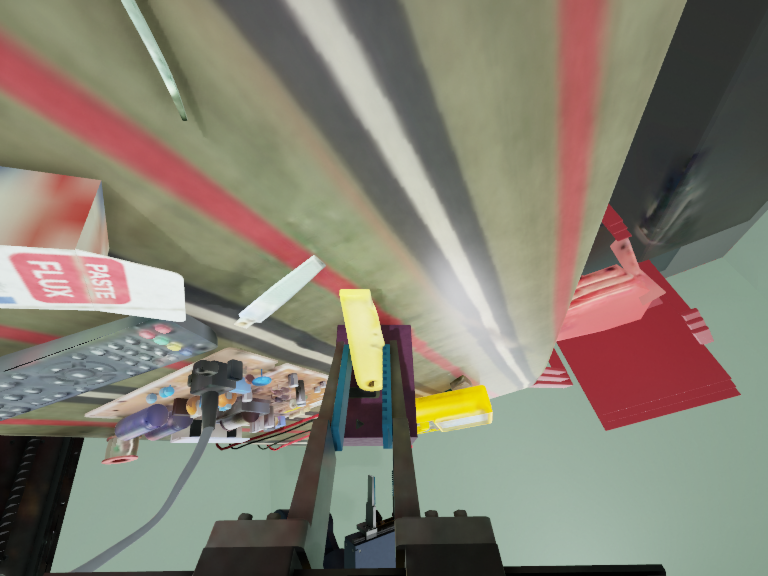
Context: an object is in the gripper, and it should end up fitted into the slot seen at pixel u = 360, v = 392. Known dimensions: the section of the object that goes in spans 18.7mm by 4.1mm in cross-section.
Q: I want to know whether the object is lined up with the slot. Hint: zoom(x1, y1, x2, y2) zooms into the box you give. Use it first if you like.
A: zoom(320, 330, 420, 430)
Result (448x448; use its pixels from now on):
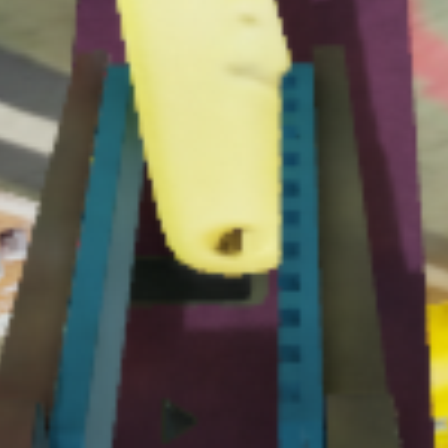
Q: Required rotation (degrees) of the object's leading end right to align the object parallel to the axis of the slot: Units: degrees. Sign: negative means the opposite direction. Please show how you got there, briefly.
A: Leading end at [240, 263]
50 mm back along its center line: [204, 59]
If it were straight, that would be at [234, 142]
The difference has a component of 33.3 px left
At about 8.97 px/mm, that's 33.3 / 8.97 = 3.7 mm
Its tail end leans asin(3.7 / 50) = 4° that way, so its leading end points right
So: -4
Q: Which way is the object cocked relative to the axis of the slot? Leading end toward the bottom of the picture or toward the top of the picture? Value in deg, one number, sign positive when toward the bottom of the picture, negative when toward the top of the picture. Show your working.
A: Leading end at [240, 263]
50 mm back along its center line: [204, 59]
If it were straight, that would be at [234, 142]
The difference has a component of 85.8 px toward the top of the picture
At about 8.55 px/mm, that's 85.8 / 8.55 = 10.0 mm
Its tail end leans asin(10.0 / 50) = 12° that way, so its leading end points toward the bottom of the picture
So: 12
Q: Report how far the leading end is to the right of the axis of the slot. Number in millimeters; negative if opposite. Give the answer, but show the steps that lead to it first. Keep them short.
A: Leading end at [240, 263], slot at [180, 280]
Gap along the axis ≈ 6.5 mm
Pushed straight in, it lands at [240, 275]
Its miss has a component of 60.3 px right
Scale that way ≈ 7.0 px/mm
Offset = 60.3 / 7.0 = 8.6 mm
So: 8.6
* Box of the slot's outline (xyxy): [106, 259, 252, 302]
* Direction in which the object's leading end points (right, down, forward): [0.06, 0.69, 0.72]
